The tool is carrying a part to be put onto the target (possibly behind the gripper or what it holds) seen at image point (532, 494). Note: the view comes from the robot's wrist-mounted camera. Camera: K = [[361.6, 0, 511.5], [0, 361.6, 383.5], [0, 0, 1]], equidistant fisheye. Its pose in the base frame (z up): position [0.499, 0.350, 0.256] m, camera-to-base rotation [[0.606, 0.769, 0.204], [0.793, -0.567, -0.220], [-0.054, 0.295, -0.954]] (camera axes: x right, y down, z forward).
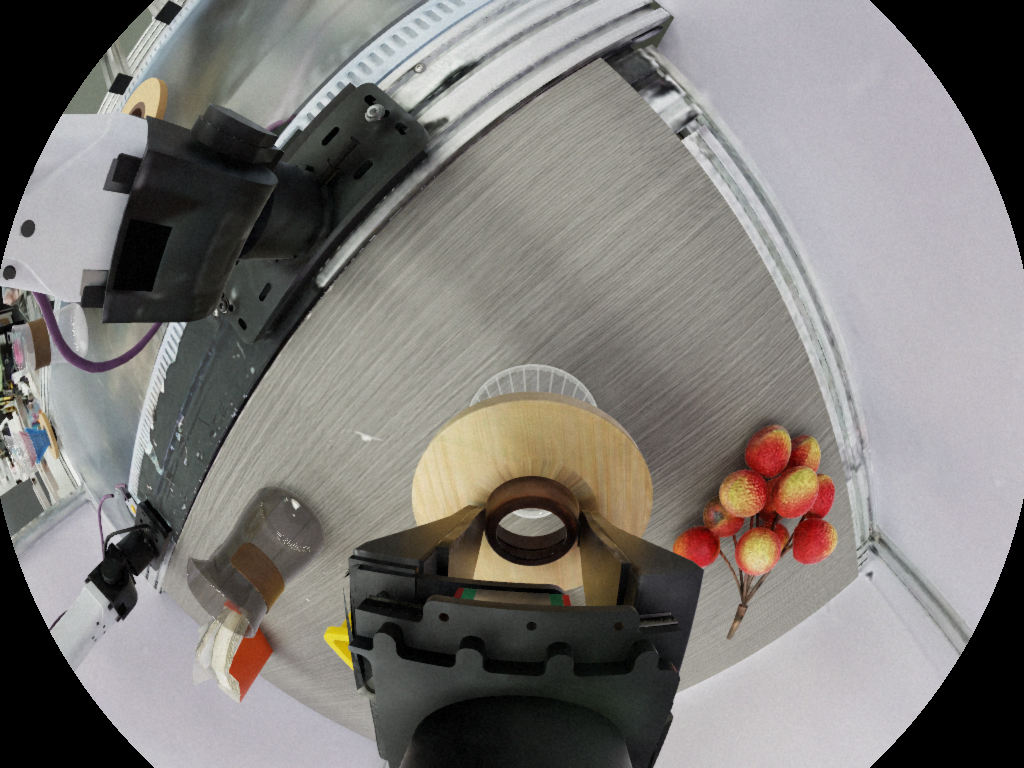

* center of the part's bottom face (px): [532, 502]
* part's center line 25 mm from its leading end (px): [531, 532]
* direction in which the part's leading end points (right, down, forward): [0.06, -0.29, 0.96]
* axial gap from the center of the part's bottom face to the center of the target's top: 1.6 mm
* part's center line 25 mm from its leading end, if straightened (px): [531, 533]
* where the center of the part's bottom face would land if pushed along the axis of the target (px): [532, 500]
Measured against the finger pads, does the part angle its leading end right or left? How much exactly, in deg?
0 deg
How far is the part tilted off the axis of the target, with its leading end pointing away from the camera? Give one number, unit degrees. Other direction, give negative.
1
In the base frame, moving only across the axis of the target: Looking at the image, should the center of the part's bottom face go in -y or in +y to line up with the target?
+y
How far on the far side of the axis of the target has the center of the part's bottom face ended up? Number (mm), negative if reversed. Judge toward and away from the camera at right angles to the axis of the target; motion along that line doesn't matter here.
4.0
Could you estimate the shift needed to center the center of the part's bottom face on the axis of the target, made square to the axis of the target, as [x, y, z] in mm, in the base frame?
[-3.0, 2.6, 0.0]
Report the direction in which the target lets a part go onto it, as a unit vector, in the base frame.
[0.00, 0.00, -1.00]
